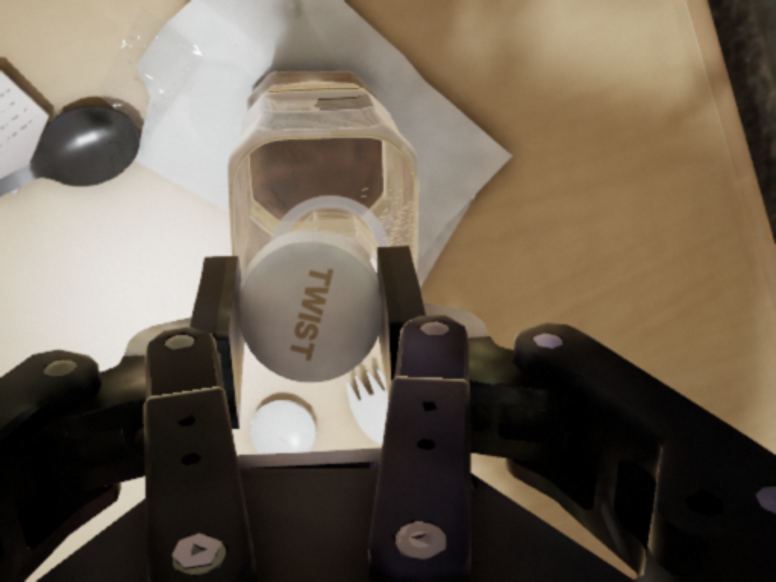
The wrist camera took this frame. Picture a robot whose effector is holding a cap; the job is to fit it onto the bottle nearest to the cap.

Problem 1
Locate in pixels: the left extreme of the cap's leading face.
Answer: (239, 305)
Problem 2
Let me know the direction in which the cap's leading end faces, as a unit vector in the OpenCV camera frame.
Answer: [-0.09, -0.11, 0.99]
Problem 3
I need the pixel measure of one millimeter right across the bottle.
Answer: 4.0
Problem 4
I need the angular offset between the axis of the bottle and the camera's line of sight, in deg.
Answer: 19
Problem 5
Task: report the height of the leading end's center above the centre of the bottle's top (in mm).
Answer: 20.9
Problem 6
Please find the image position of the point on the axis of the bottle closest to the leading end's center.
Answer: (337, 308)
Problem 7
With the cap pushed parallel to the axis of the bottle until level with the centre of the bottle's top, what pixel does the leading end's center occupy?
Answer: (308, 269)
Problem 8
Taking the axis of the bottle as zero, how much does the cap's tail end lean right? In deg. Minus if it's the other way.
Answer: 0
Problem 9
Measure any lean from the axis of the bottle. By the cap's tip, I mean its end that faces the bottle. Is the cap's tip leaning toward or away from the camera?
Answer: It's leaning away from the camera.
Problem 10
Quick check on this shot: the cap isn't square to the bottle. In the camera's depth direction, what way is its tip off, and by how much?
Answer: Away from the camera, 14°
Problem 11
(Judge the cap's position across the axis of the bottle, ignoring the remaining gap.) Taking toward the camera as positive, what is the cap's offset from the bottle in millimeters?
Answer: 2.9 mm
